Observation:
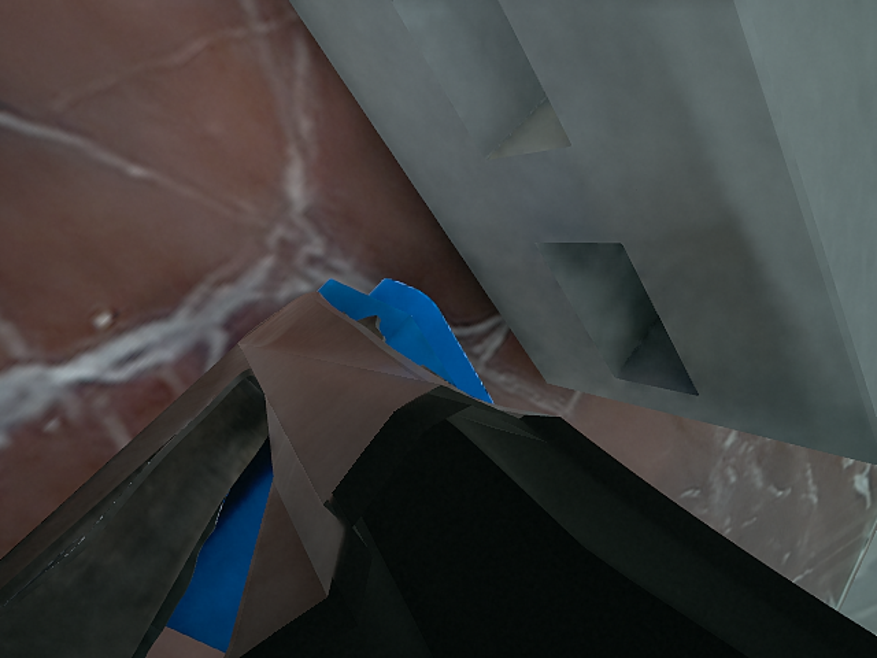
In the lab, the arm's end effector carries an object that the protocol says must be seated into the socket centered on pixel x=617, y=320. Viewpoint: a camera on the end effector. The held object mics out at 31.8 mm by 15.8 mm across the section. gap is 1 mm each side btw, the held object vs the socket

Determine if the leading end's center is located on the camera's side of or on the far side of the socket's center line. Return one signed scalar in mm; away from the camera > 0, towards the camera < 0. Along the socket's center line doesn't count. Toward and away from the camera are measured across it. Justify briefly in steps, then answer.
Leading end at (443, 347), socket at (617, 320)
Gap along the axis ≈ 27.9 mm
Pushed straight in, it lands at (556, 216)
Its miss has a component of 46.1 px towards the camera
Scale that way ≈ 3.49 px/mm
Offset = 46.1 / 3.49 = 13.2 mm
Final answer: -13.2
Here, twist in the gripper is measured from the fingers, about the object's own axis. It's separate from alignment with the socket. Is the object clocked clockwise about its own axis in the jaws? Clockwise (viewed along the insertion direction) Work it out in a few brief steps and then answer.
Across its leading end, its midline runs from (418, 335) to (470, 360)
Square in the fingers, that would run from (422, 341) to (466, 354)
So it's rolled about 14° clockwise
Final answer: yes
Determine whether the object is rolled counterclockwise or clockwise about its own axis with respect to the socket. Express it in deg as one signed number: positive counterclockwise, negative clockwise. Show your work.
Across its leading end, its midline runs from (418, 335) to (470, 360)
Matched to the socket, that would run from (422, 341) to (466, 353)
So it's rolled about 15° clockwise
Final answer: -15
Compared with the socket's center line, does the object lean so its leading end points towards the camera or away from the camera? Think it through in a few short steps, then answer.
If it were straight, the object would be seen about 70° from end-on
It's seen about 73° from end-on
Its tail end leans 73 - 70 = 3° away from the camera, so its leading end points towards the camera
Final answer: towards
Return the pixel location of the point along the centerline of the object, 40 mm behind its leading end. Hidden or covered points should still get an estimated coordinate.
(229, 594)
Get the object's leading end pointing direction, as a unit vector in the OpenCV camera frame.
[0.63, -0.71, 0.31]
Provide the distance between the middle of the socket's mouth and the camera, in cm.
11.0 cm
